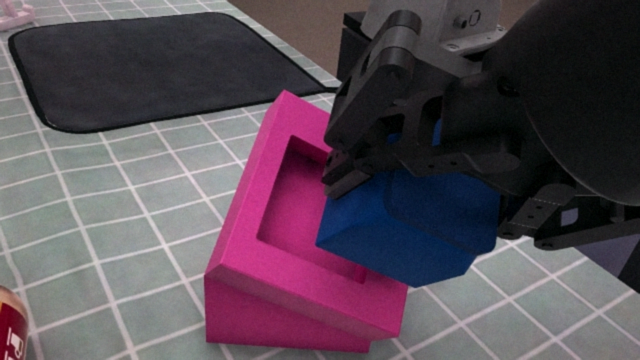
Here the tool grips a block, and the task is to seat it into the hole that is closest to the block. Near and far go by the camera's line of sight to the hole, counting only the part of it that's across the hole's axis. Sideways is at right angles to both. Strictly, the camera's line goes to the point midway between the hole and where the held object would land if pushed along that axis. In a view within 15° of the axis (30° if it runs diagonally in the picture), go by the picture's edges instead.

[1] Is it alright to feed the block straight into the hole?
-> No. Shift the block 16.8 mm up in the image and 14.4 mm closer to the camera. Then guide it straight in.
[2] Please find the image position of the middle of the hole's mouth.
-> (326, 208)
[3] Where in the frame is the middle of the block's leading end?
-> (378, 214)
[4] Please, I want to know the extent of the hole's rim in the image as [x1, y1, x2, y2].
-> [255, 133, 387, 285]
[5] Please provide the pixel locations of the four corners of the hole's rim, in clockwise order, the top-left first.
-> (291, 133), (387, 182), (364, 285), (255, 238)
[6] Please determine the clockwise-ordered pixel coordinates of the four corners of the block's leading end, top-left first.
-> (341, 142), (432, 187), (416, 289), (314, 246)
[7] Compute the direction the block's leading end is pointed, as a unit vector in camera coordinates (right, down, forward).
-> [-0.45, 0.33, 0.83]
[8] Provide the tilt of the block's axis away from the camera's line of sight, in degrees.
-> 37.3
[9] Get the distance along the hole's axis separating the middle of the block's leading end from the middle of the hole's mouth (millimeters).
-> 18.5
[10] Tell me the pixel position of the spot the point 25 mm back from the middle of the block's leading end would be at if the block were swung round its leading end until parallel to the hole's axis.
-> (404, 200)
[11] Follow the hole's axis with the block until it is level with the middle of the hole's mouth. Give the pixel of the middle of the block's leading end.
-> (360, 223)
